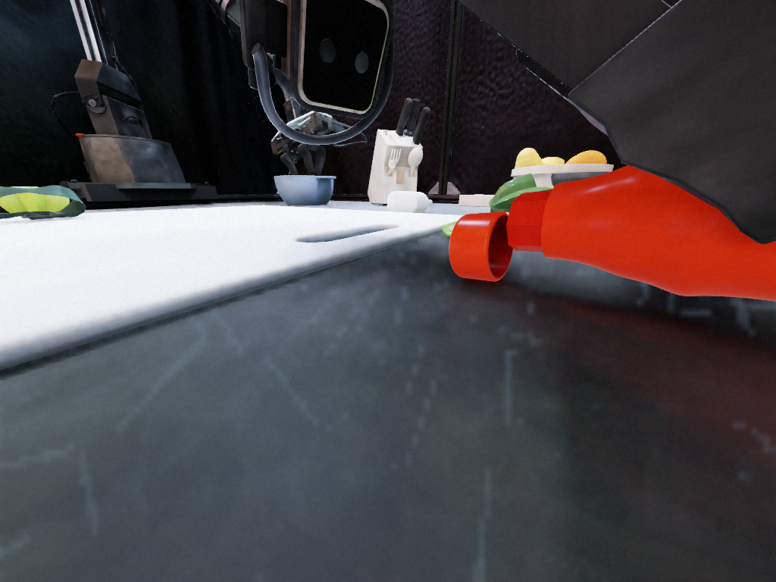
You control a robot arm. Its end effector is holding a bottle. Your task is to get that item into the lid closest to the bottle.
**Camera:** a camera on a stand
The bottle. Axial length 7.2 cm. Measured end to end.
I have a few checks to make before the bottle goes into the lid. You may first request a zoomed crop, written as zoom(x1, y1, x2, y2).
zoom(426, 20, 776, 370)
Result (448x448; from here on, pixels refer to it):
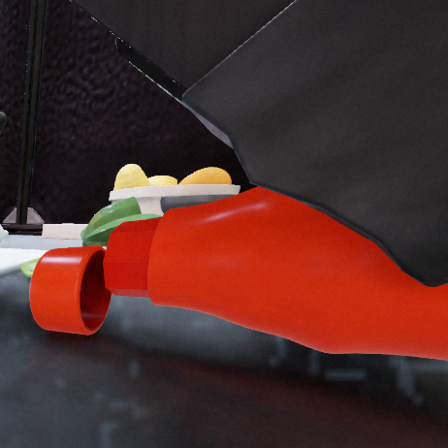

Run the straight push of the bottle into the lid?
No. Swing the bottle's tail end 4 deg farther from the camera, pivoting on its leading end. Shift the bottle 7.0 mm down in the image and 3.0 mm closer to the camera. Then slide it straight in.
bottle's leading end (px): (118, 259)
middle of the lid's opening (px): (97, 291)
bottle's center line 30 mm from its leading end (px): (322, 256)
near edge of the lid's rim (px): (80, 293)
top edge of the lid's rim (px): (100, 252)
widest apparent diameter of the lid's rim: 77 px
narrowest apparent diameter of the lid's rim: 30 px
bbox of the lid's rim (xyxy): [80, 252, 111, 328]
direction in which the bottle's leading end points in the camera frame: [-0.65, -0.19, 0.73]
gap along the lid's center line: 3.0 mm
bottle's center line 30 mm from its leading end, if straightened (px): (322, 251)
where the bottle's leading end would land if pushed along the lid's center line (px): (105, 260)
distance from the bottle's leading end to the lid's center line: 7.6 mm
